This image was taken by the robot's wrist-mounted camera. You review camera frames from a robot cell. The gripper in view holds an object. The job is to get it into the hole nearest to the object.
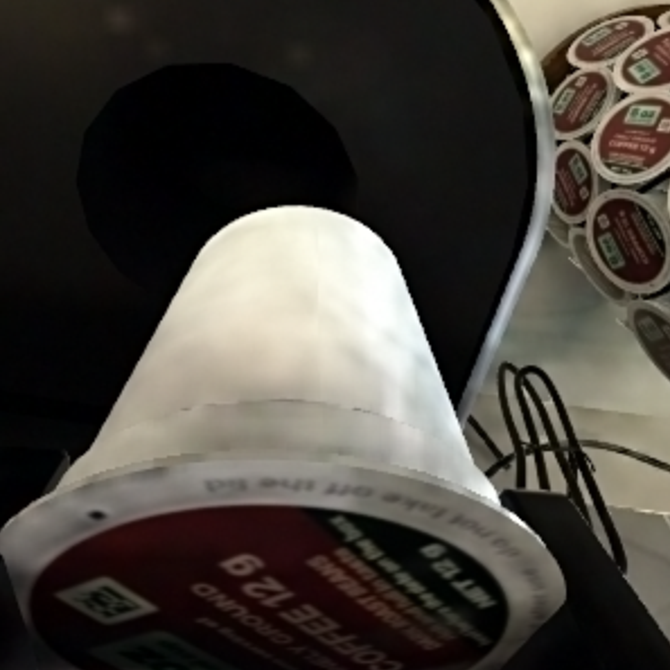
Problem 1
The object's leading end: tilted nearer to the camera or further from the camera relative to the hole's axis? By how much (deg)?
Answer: 2.9° nearer
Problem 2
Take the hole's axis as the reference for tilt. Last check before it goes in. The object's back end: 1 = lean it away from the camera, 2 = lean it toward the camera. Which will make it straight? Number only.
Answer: 2
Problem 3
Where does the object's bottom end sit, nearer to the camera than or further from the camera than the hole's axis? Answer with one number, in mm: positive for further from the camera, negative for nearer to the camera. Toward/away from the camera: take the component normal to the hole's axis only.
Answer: 3
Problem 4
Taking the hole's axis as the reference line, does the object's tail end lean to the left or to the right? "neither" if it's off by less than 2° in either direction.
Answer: Right
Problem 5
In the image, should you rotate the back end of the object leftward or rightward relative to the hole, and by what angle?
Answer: Leftward, 3.1°
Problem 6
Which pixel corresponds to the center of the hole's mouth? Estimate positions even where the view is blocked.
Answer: (218, 204)
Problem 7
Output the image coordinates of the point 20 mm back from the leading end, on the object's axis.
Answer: (289, 386)
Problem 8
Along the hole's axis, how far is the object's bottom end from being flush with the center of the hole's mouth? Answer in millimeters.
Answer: 14 mm
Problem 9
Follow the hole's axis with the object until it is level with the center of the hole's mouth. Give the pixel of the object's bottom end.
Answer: (302, 243)
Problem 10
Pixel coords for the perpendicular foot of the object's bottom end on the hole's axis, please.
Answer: (198, 243)
